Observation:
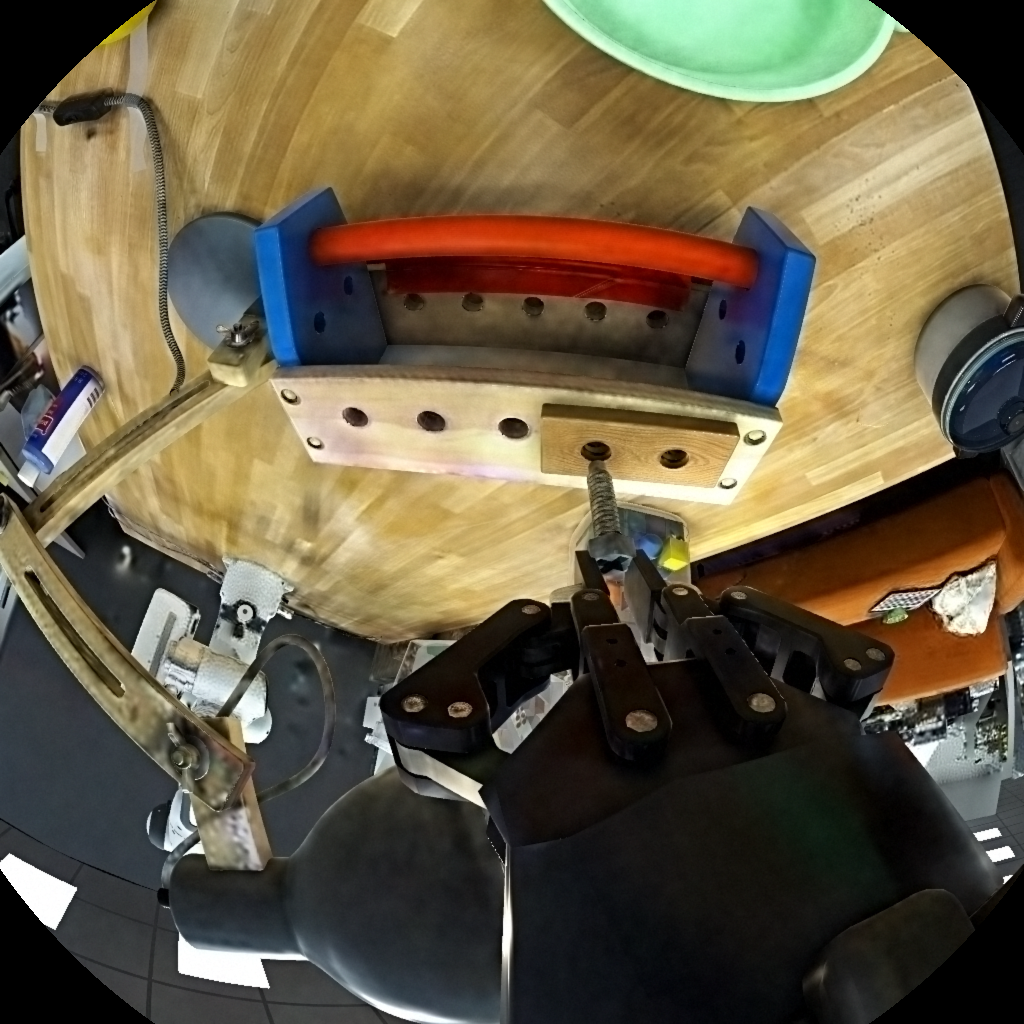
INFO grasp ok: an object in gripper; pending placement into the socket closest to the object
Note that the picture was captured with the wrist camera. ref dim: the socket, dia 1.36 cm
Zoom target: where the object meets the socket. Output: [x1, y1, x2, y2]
[510, 410, 650, 550]
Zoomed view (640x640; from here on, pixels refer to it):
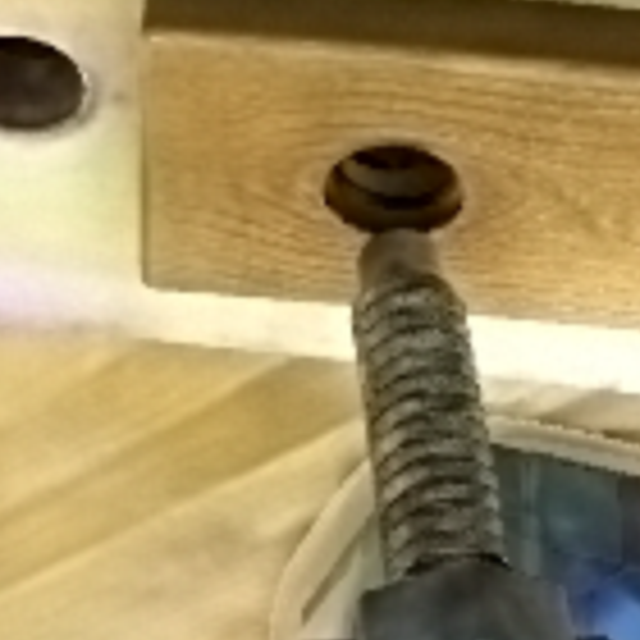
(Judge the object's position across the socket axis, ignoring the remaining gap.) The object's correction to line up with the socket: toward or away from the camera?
Toward
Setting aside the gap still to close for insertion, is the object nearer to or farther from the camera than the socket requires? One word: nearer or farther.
farther
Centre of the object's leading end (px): [397, 253]
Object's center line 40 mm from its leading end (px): [450, 601]
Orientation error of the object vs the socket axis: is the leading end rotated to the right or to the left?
Left
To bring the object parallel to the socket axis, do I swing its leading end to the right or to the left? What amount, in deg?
Right, 8 degrees
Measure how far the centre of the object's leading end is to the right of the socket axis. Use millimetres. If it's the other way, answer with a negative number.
0.5
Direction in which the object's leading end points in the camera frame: [0.00, -0.82, 0.57]
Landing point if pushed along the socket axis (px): [398, 227]
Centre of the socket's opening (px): [394, 193]
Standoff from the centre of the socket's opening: 3.3 mm
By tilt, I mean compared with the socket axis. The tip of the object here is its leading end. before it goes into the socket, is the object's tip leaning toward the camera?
no
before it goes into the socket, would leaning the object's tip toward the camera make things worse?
no
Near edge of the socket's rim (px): [394, 147]
